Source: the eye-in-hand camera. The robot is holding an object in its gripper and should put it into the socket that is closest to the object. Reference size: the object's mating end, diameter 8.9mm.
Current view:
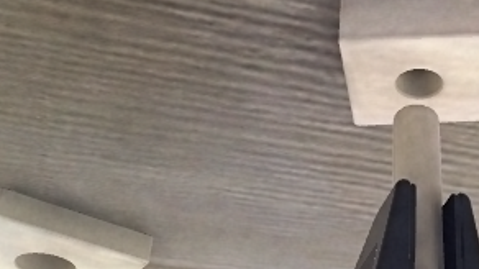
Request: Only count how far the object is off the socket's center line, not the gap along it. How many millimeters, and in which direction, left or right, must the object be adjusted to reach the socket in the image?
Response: 1 mm, right
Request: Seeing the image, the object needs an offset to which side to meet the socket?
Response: The right
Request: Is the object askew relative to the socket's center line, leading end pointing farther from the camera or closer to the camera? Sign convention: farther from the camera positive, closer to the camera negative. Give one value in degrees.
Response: 7
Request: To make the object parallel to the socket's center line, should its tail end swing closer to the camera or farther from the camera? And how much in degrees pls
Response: Farther, 7°
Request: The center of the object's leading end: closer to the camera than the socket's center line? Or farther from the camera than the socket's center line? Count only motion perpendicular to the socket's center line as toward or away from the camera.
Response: Closer
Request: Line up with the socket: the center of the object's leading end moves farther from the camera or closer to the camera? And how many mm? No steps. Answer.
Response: Farther, 7 mm
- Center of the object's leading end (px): (416, 118)
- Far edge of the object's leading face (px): (416, 134)
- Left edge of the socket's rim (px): (395, 85)
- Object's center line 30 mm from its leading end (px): (418, 247)
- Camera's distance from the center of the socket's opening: 18.8 cm
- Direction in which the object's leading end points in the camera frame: [-0.02, -0.75, 0.66]
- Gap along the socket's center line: 13 mm
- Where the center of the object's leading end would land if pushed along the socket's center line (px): (415, 64)
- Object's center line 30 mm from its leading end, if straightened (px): (416, 259)
